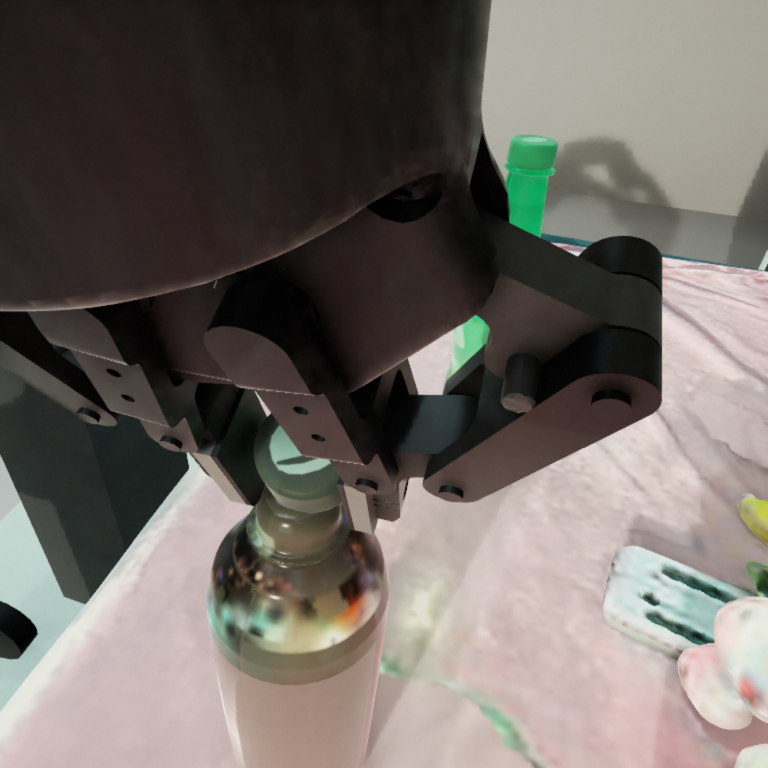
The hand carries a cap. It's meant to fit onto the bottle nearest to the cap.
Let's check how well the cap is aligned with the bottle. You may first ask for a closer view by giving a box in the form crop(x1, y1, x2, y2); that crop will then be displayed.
crop(220, 390, 420, 590)
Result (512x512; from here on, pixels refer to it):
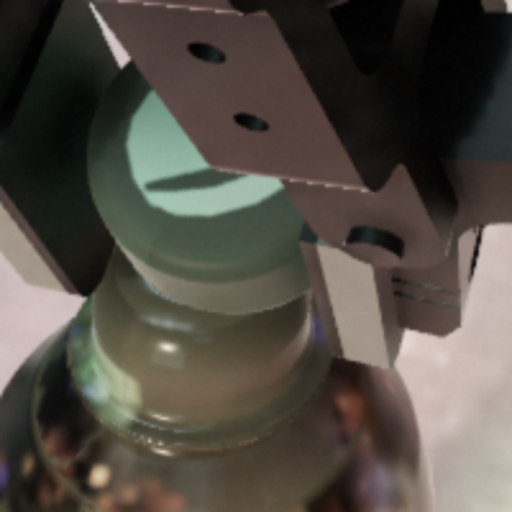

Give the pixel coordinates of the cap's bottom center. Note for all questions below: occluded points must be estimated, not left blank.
(241, 189)

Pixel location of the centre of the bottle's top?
(201, 259)

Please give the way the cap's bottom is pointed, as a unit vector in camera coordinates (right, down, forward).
[0.07, 0.47, 0.88]

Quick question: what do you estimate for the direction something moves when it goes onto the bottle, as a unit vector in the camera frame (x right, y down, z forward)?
[-0.06, 0.80, 0.59]

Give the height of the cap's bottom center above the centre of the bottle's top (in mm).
13.4

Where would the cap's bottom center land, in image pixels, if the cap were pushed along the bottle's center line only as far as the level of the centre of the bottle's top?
(241, 271)

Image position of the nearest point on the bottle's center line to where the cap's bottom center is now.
(198, 177)

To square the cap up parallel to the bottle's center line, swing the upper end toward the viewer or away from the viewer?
Away

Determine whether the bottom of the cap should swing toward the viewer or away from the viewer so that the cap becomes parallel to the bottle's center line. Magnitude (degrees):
25 degrees toward

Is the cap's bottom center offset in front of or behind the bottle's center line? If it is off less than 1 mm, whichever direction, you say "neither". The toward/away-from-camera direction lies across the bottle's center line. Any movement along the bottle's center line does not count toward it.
In front

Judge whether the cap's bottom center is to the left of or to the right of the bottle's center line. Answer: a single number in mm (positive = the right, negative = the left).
4.7

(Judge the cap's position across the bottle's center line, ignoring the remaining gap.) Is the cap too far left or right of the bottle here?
right

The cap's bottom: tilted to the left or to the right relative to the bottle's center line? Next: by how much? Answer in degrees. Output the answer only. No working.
10 degrees right

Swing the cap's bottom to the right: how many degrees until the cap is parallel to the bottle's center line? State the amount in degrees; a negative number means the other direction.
-10
